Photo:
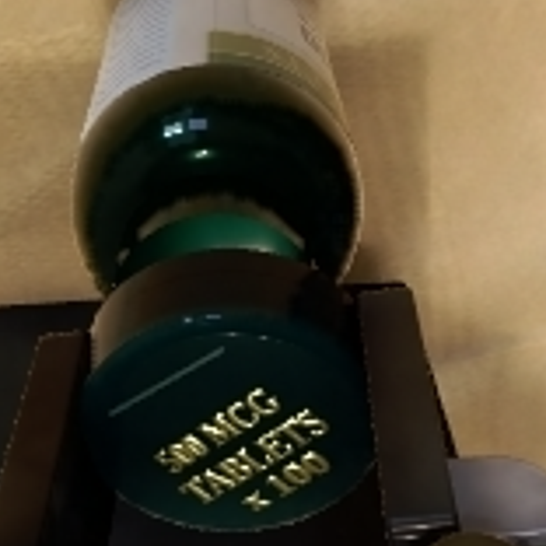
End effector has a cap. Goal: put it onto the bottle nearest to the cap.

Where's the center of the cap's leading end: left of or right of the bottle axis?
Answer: right
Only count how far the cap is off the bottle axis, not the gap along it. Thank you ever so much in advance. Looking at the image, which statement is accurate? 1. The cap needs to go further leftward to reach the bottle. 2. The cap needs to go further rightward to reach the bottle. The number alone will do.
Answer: 1
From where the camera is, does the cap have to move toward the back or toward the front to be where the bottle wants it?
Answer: front
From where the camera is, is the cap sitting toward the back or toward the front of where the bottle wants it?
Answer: back
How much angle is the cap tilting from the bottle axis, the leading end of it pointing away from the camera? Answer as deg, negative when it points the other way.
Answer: -4
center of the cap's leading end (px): (229, 358)
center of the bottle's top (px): (216, 302)
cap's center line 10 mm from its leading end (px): (230, 412)
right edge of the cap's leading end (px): (372, 357)
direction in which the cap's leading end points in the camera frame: [0.02, -0.51, 0.86]
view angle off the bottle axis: 37 degrees
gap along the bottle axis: 8.0 mm
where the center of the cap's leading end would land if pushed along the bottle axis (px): (228, 322)
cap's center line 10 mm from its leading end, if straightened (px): (230, 409)
